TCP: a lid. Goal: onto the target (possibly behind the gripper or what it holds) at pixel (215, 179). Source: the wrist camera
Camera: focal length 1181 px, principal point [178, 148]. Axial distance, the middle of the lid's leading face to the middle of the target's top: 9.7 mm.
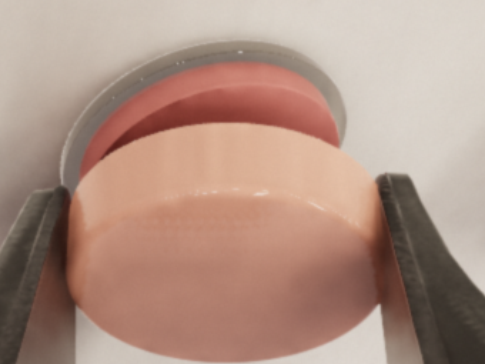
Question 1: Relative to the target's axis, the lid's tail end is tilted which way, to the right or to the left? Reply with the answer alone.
left

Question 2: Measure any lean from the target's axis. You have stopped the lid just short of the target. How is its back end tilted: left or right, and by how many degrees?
Left, 15°

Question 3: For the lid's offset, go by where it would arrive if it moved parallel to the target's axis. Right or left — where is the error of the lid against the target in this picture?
Left
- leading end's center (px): [226, 222]
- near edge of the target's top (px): [185, 97]
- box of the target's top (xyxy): [84, 85, 341, 261]
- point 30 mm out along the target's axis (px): [264, 315]
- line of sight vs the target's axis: 53°
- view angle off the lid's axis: 55°
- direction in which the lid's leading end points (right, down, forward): [0.01, -0.78, 0.63]
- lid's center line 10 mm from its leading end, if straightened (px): [242, 267]
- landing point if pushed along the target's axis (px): [211, 181]
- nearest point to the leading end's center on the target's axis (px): [230, 220]
